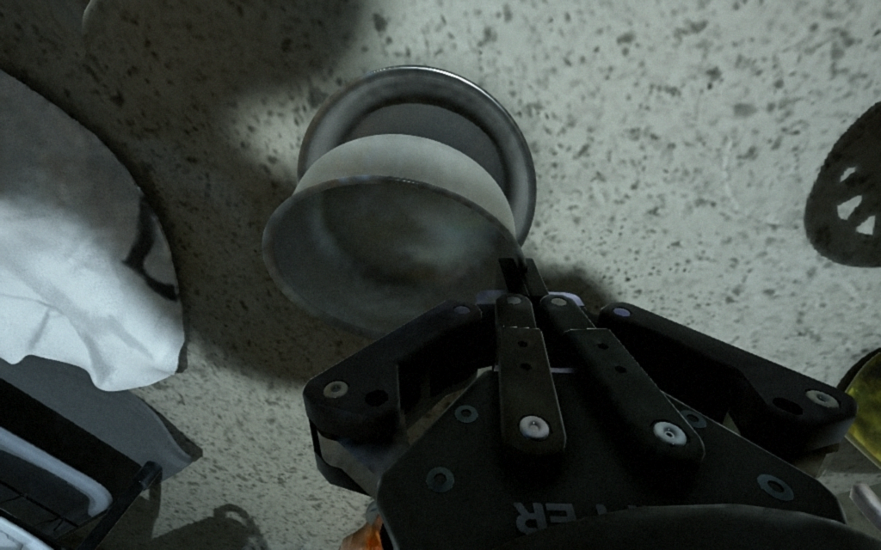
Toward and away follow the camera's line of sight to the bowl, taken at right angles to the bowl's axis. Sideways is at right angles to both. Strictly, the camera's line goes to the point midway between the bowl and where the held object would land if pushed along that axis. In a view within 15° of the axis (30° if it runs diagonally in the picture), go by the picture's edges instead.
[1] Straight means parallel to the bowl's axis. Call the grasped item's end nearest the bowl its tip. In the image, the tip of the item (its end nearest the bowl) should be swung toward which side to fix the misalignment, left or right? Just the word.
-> right
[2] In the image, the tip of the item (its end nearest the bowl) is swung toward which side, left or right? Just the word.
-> left
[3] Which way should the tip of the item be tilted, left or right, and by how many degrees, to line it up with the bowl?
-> Right, 10 degrees
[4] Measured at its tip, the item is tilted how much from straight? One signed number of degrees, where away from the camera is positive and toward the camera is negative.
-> -20°
